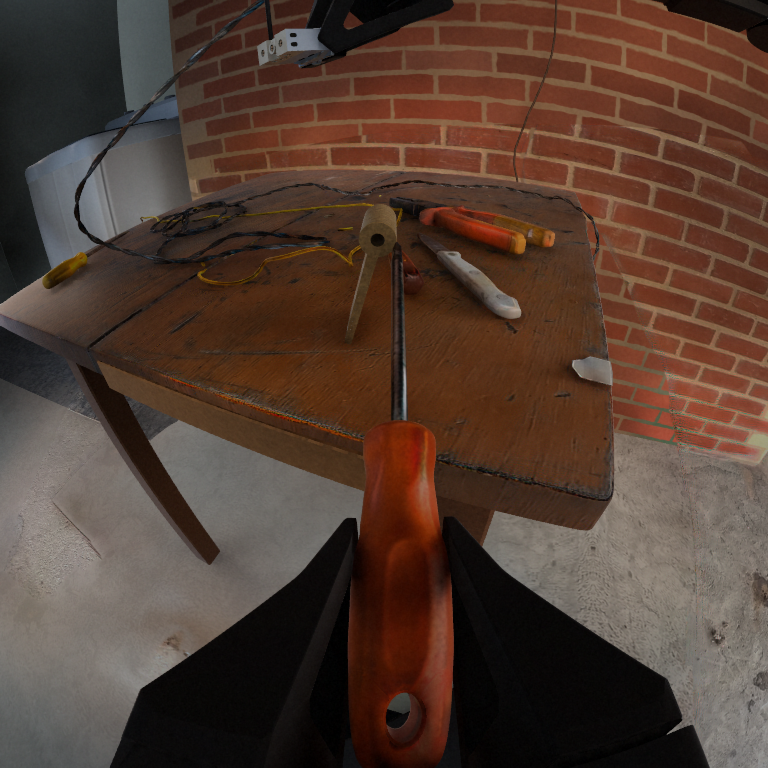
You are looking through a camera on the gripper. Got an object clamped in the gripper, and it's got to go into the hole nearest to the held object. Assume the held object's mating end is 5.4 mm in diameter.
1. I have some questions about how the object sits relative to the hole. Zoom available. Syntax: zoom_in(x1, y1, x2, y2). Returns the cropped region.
zoom_in(350, 190, 450, 290)
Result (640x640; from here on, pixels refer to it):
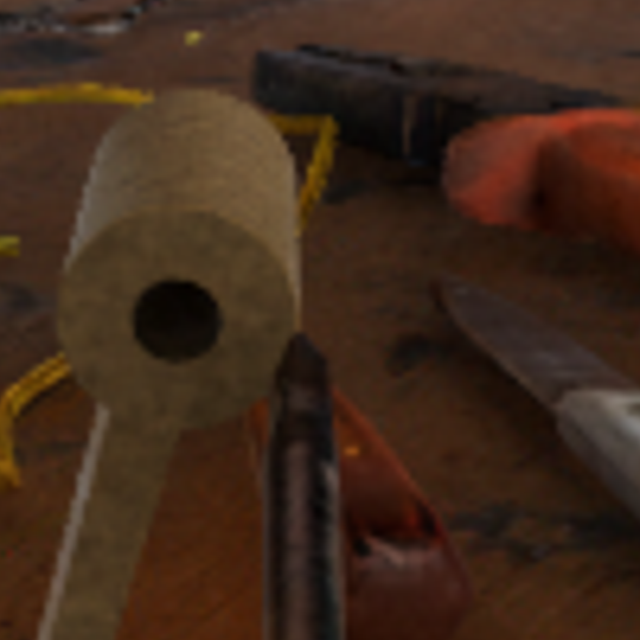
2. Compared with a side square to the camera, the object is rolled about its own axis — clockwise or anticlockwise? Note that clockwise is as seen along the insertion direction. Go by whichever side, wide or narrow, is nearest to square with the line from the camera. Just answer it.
clockwise
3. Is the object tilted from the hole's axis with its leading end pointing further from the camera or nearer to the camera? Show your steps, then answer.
Leading end at x=298, y=336
30 mm back along its center line: x=303, y=570
If it were straight, that would be at x=300, y=480
The difference has a component of 94.5 px further from the camera
At about 13.76 px/mm, that's 94.5 / 13.76 = 6.9 mm
Its tail end leans asin(6.9 / 30) = 13° that way, so its leading end points nearer to the camera
Final answer: nearer
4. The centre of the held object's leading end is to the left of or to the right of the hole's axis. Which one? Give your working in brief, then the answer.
Leading end at x=298, y=336, hole at x=176, y=320
Gap along the axis ≈ 3.8 mm
Pushed straight in, it lands at x=297, y=320
Its miss has a component of 121.3 px to the right
Scale that way ≈ 12.96 px/mm
Offset = 121.3 / 12.96 = 9.4 mm
Final answer: right
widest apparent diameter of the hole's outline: 91 px
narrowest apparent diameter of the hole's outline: 84 px
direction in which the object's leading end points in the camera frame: [0.01, -0.79, 0.61]
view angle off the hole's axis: 18°
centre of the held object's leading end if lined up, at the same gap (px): x=174, y=336
